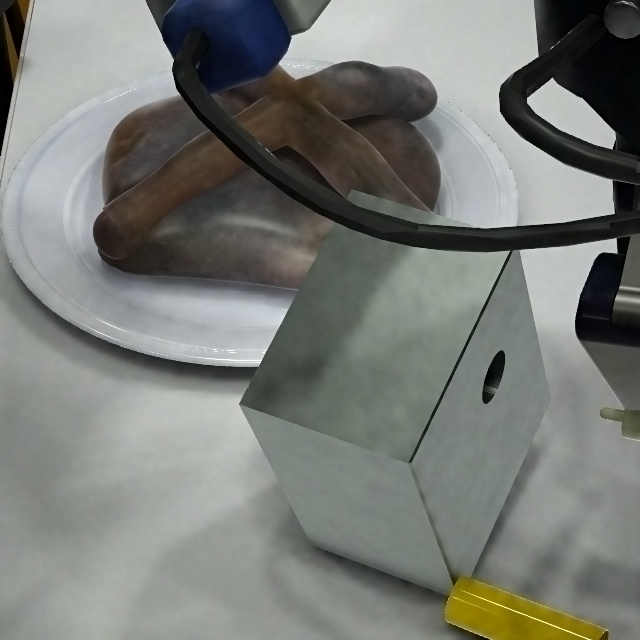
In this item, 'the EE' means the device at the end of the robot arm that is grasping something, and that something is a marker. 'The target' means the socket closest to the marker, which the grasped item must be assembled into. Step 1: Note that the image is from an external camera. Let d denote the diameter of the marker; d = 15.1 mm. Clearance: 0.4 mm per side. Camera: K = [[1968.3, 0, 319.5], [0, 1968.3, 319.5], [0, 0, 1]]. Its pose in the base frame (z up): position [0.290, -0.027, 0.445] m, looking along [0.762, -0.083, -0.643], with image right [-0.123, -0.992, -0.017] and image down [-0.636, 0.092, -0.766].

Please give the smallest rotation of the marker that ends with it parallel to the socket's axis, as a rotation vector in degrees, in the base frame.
[5, -3, -5]
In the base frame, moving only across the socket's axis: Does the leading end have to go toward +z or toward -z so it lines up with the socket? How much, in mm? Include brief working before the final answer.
Move toward the bottom of the picture ≈ 0.0 mm, along [-0.57, 0.40, -0.72]
Move away from the viewer ≈ -0.8 mm, along [0.59, -0.41, -0.69]
z: 0.0 × -0.72 + -0.8 × -0.69 = 0.6 mm
So: +z, 0.6 mm
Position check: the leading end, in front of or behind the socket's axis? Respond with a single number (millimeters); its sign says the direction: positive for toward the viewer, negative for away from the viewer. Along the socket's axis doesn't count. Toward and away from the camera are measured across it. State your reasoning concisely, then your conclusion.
Leading end at (599, 412), socket at (493, 377)
Gap along the axis ≈ 31.6 mm
Pushed straight in, it lands at (494, 377)
Its miss has a component of 0.8 px away from the viewer
Scale that way ≈ 1.0 px/mm
Offset = 0.8 / 1.0 = 0.8 mm
So: -0.8
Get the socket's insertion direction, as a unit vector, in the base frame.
[0.57, 0.82, 0.00]
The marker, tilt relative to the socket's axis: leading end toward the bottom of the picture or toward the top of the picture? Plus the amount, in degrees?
Down, 7°
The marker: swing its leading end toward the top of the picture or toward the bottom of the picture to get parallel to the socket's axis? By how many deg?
Up, 7°
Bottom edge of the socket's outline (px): (485, 403)
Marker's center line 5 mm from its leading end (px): (617, 415)
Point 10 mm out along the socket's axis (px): (526, 387)
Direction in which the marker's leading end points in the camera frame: [-0.91, -0.16, 0.37]
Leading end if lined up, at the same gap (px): (599, 411)
